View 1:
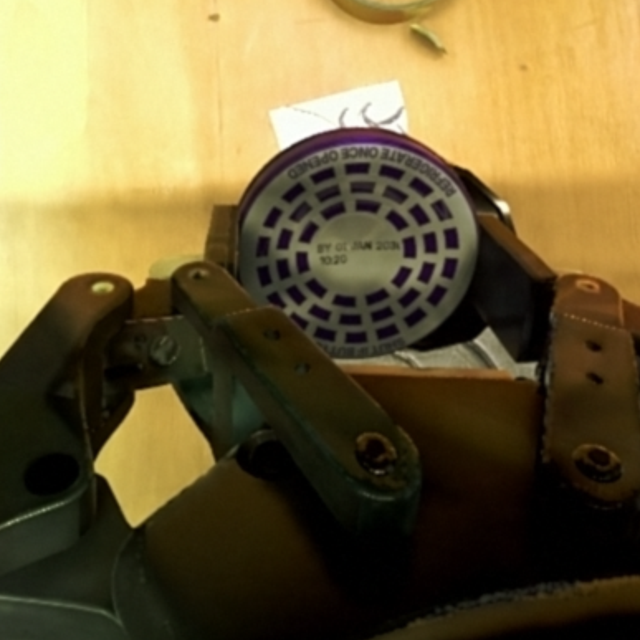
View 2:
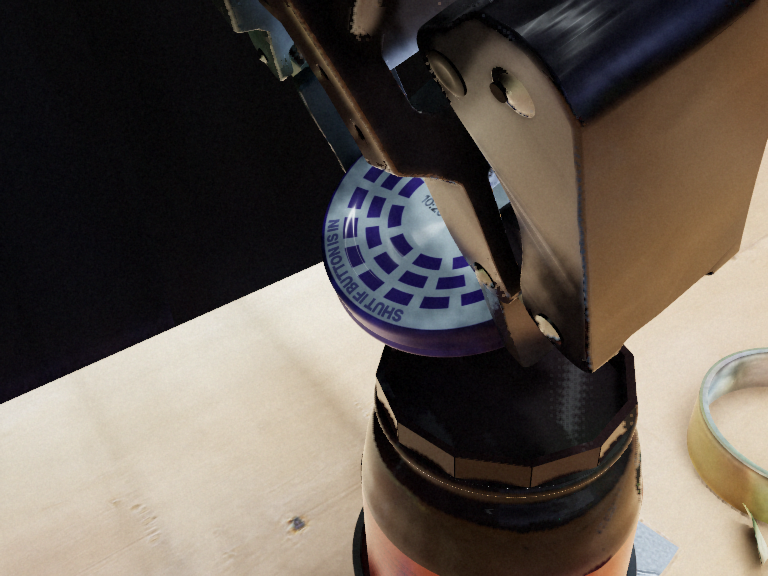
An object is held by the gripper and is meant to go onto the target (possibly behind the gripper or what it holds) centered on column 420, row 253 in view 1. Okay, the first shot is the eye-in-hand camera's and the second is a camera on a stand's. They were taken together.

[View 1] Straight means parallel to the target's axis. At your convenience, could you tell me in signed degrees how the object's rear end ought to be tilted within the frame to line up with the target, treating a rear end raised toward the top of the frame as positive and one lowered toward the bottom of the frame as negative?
+24°
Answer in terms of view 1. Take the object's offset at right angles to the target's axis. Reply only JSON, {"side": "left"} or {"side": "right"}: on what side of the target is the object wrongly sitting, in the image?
{"side": "left"}
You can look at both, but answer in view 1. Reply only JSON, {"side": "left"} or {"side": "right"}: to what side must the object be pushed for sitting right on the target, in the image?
{"side": "right"}
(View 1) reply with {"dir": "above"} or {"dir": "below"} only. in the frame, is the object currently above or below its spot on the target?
{"dir": "above"}
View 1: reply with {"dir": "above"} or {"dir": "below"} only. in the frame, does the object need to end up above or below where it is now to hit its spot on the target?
{"dir": "below"}
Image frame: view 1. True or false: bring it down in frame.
True
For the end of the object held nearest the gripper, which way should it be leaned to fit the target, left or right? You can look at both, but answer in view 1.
left
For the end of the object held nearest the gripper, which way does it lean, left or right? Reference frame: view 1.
right
